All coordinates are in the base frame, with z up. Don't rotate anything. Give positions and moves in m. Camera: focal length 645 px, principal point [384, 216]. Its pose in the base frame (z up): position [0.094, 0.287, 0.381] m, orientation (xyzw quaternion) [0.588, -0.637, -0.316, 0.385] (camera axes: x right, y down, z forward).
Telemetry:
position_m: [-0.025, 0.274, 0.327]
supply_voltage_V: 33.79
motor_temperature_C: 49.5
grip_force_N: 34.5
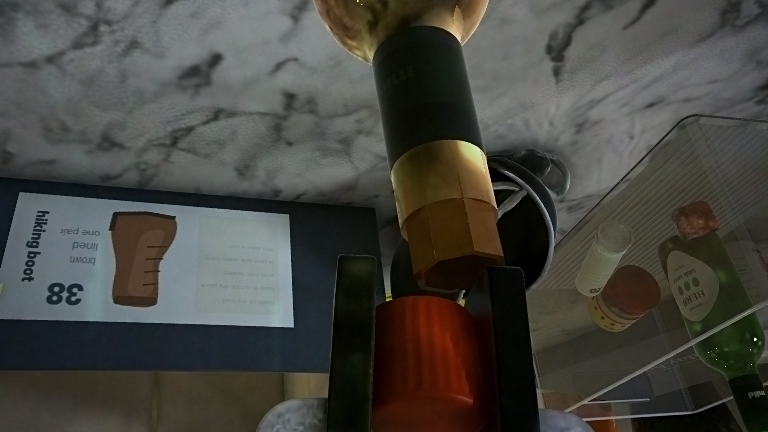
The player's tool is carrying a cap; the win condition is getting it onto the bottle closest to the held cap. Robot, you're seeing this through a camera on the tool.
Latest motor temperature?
49.5 C
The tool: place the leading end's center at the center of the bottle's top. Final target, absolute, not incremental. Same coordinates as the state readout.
[-0.016, 0.265, 0.321]
